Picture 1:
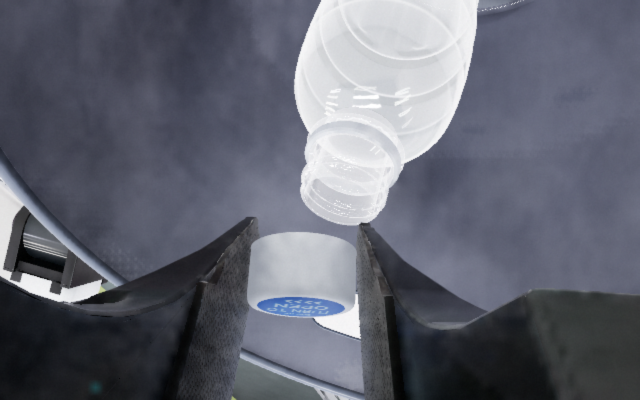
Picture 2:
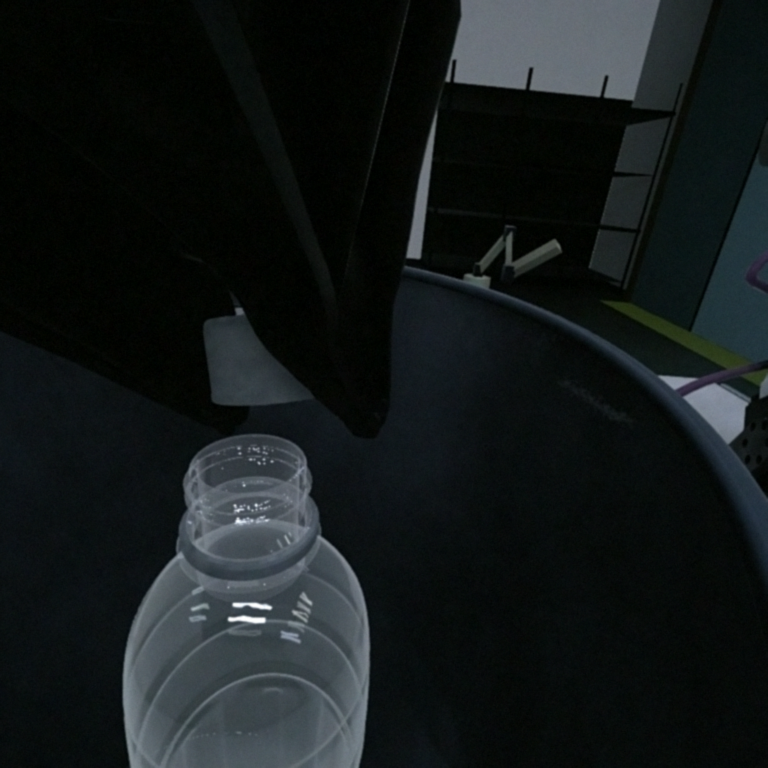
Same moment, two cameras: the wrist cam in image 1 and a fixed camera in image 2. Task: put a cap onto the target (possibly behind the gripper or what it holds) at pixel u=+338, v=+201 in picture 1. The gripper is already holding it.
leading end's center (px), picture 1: (303, 251)
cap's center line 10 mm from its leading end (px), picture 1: (302, 284)
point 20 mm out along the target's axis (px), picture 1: (321, 257)
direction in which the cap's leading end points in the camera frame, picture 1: [0.03, -0.90, 0.44]
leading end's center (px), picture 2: (288, 390)
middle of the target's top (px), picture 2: (249, 461)
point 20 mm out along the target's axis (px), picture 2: (246, 378)
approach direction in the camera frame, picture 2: [-0.08, 0.91, 0.40]
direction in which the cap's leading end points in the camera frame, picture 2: [0.09, 0.98, 0.15]
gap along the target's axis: 16 mm
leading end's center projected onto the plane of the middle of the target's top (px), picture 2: (288, 454)
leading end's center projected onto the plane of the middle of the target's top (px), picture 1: (318, 208)
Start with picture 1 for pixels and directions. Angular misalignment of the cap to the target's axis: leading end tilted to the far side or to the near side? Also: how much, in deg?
9 degrees to the near side
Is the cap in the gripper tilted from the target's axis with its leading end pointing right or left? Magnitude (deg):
15 degrees left
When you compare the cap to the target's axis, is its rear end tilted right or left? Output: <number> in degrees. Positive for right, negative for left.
15
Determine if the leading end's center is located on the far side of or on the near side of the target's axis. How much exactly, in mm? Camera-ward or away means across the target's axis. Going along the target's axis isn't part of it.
7 mm to the far side
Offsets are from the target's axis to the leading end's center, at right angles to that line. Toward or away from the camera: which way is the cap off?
Away from the camera
